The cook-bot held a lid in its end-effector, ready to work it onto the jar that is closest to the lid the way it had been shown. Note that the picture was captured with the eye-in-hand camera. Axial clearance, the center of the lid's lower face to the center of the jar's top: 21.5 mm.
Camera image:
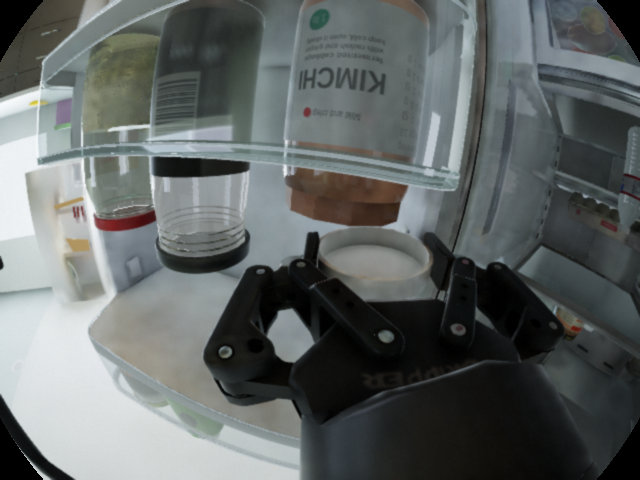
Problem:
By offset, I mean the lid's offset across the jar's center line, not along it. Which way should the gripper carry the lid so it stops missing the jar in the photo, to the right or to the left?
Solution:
It should carry it to the left.
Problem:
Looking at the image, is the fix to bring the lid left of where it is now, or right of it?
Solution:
The fix is to bring it left.
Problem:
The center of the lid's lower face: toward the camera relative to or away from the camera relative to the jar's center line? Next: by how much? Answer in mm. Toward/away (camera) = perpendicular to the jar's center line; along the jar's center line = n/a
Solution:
Unclear from this view: probably between 9.0 mm toward and 1.0 mm away. A closer look or another angle would help.
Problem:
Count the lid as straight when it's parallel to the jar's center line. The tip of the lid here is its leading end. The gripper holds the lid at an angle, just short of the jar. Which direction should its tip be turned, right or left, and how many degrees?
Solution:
Right, 6 degrees
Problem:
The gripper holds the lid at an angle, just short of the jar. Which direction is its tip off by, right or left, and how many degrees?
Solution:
Left, 6 degrees
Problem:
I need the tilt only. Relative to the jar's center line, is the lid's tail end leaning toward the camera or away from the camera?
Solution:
away
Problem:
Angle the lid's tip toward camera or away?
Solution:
away
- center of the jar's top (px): (341, 207)
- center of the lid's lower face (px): (374, 247)
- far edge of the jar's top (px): (347, 196)
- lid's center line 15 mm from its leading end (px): (372, 268)
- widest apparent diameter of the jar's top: 112 px
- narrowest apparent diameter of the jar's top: 29 px
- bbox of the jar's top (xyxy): [286, 194, 397, 226]
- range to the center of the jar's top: 15.0 cm
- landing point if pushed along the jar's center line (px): (381, 214)
